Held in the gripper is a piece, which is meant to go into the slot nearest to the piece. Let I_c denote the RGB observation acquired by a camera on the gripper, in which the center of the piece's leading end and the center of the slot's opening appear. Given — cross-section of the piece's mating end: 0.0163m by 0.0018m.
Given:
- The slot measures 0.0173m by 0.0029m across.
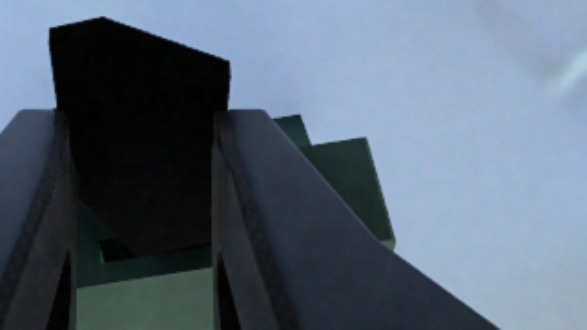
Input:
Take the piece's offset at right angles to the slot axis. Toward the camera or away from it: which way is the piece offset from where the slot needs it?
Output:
Toward
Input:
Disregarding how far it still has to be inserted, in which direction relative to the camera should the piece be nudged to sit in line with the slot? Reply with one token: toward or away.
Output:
away
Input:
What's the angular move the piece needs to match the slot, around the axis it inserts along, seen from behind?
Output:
7 degrees counterclockwise
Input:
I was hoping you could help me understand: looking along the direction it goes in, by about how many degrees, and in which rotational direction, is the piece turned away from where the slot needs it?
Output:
7° clockwise
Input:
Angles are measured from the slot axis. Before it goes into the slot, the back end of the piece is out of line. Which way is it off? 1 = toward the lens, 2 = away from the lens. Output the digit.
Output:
2
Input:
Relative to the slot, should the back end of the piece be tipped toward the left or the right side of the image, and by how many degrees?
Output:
Toward the right side, 4 degrees
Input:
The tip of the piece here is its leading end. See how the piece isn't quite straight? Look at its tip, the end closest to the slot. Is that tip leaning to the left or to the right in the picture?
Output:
Right
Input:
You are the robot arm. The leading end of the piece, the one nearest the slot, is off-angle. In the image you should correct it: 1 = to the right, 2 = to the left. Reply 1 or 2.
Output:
2
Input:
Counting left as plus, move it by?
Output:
-1.3 mm
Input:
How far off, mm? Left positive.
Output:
1.3 mm
